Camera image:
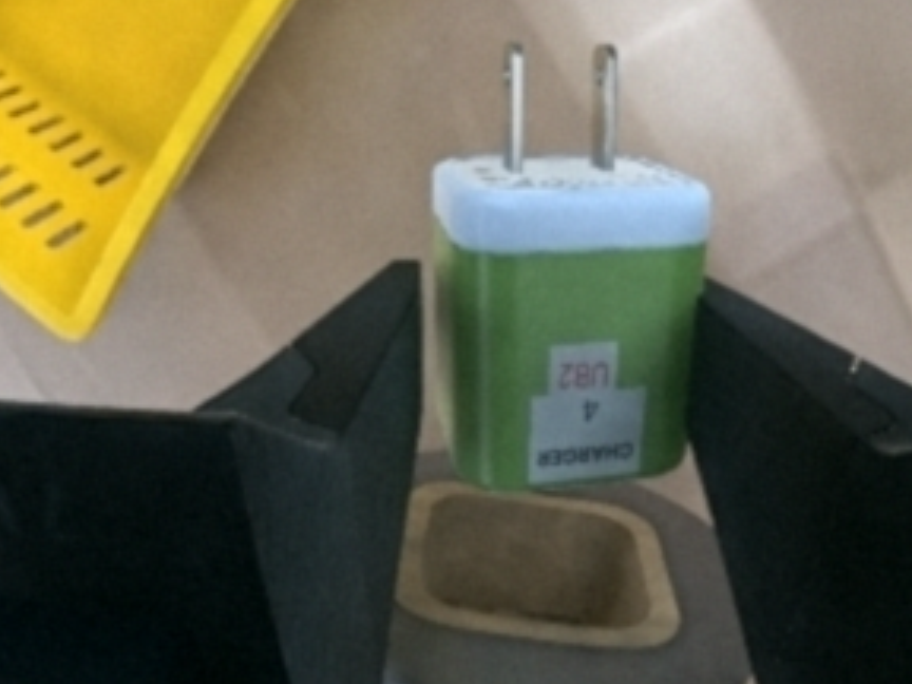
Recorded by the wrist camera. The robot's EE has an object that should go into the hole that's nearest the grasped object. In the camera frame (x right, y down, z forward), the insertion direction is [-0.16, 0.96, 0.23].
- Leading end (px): (555, 439)
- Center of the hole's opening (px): (534, 555)
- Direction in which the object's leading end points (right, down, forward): [0.00, 0.96, 0.28]
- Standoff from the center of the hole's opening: 20.6 mm
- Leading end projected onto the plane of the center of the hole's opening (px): (530, 556)
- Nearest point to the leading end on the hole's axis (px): (560, 439)

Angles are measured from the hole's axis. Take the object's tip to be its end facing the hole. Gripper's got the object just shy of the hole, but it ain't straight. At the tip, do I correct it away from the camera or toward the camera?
Toward

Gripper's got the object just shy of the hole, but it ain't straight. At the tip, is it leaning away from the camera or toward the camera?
Away

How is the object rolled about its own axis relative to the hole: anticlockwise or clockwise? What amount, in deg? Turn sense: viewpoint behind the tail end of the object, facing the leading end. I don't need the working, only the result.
13° anticlockwise

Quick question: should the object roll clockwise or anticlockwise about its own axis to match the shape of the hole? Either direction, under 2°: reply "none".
Clockwise

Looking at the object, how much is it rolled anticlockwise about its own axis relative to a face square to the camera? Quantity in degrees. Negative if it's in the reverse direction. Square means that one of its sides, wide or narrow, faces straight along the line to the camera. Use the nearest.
16

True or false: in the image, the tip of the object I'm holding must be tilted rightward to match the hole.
False

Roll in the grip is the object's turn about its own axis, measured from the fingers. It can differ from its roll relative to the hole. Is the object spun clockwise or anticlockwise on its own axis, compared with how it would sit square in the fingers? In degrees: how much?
12° anticlockwise

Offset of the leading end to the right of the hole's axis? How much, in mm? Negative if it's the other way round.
-0.7

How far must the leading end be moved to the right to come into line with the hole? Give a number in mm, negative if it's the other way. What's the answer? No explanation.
0.7
